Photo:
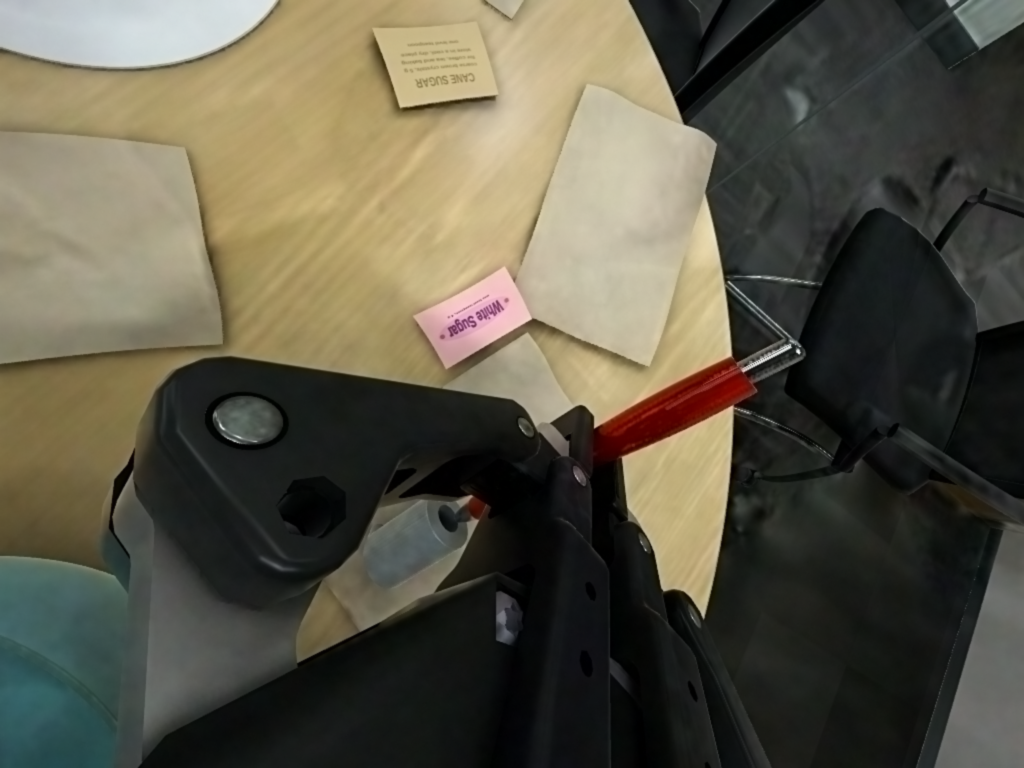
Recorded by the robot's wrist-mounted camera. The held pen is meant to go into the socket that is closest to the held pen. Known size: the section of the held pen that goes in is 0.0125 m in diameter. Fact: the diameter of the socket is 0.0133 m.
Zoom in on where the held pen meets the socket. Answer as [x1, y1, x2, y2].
[420, 470, 520, 570]
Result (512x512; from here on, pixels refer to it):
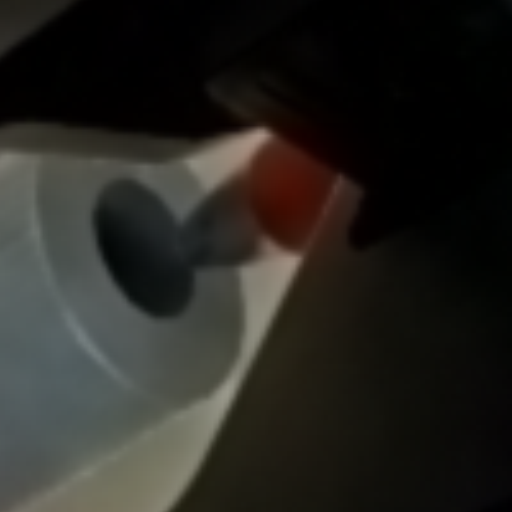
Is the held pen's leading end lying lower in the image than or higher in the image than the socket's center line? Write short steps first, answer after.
Leading end at [190, 245], socket at [145, 247]
Gap along the axis ≈ 4.1 mm
Pushed straight in, it lands at [156, 267]
Its miss has a component of 23.5 px down in the image
Scale that way ≈ 11.36 px/mm
Offset = 23.5 / 11.36 = 2.1 mm
So: Lower
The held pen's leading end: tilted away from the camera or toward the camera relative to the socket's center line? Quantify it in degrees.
19° away
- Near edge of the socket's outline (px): [107, 270]
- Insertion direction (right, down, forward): [-0.79, 0.57, 0.21]
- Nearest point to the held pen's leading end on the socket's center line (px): [179, 225]
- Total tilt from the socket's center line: 20°
